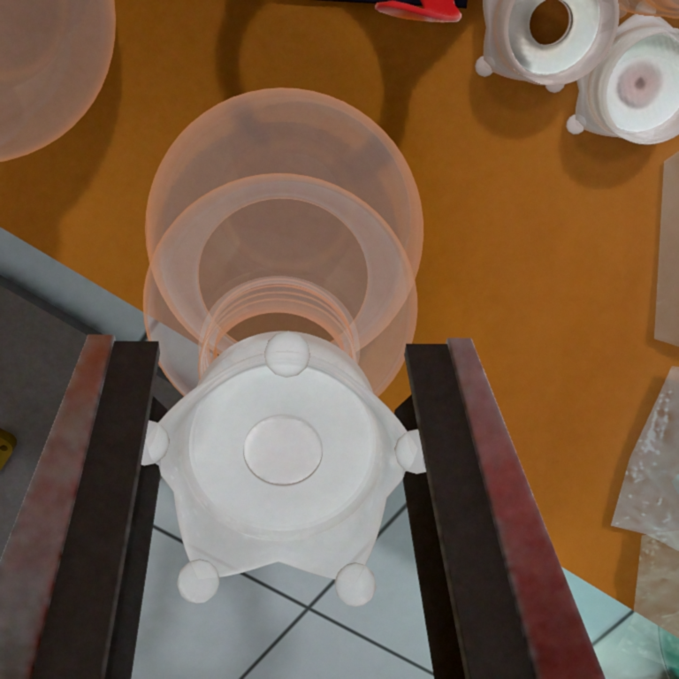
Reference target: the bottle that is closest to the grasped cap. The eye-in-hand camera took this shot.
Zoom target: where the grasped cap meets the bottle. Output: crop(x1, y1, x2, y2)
crop(90, 210, 470, 590)
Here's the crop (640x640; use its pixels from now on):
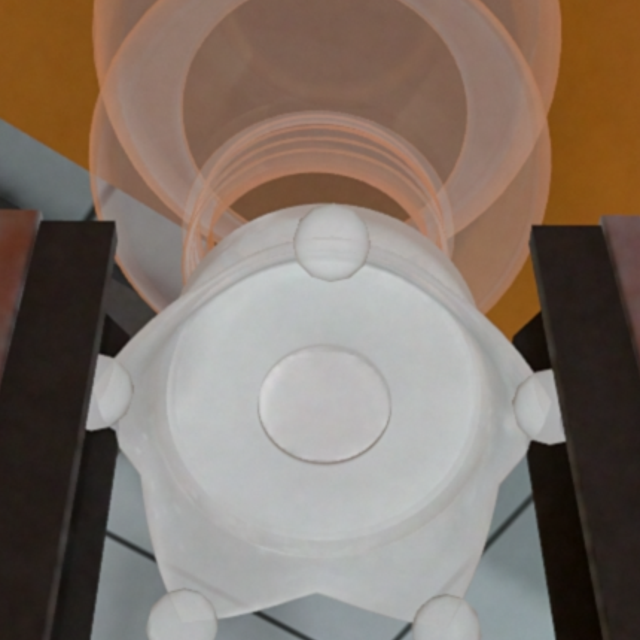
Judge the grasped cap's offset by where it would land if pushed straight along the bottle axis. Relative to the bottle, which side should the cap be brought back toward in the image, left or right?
Left
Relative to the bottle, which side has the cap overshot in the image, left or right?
Right
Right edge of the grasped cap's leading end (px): x=482, y=359
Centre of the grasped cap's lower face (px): x=327, y=353
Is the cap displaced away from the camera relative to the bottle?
No
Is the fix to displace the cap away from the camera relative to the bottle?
Yes
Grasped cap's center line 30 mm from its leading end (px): x=321, y=473
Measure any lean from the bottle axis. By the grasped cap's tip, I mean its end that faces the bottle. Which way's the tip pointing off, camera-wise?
Away from the camera.
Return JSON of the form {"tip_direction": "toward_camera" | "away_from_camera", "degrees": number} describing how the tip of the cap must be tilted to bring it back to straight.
{"tip_direction": "toward_camera", "degrees": 8.9}
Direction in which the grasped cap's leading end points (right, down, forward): [-0.05, -0.30, 0.95]
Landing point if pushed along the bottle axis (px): x=330, y=265
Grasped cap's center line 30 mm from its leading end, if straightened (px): x=321, y=512
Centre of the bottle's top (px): x=314, y=277
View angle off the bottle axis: 28.9 degrees
